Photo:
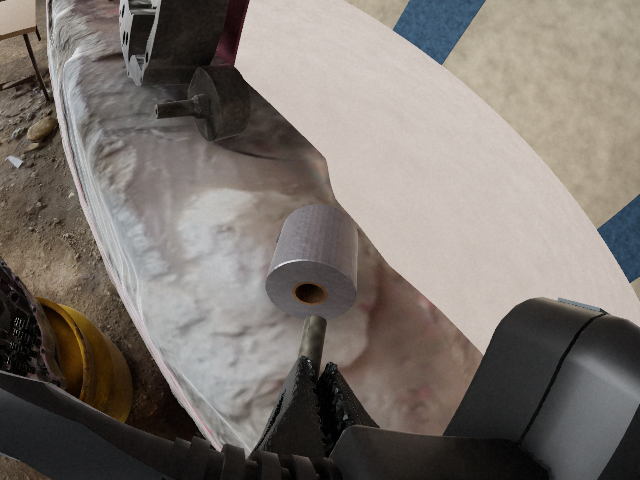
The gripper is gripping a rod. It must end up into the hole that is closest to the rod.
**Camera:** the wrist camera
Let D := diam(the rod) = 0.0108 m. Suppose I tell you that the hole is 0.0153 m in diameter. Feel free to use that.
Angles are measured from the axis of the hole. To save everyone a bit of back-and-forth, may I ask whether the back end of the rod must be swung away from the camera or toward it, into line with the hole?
Toward

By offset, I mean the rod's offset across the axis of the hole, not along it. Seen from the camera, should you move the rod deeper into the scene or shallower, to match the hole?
Shallower

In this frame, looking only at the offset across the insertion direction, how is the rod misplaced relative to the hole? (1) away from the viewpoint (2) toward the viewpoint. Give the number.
1

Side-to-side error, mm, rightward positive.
5.1 mm
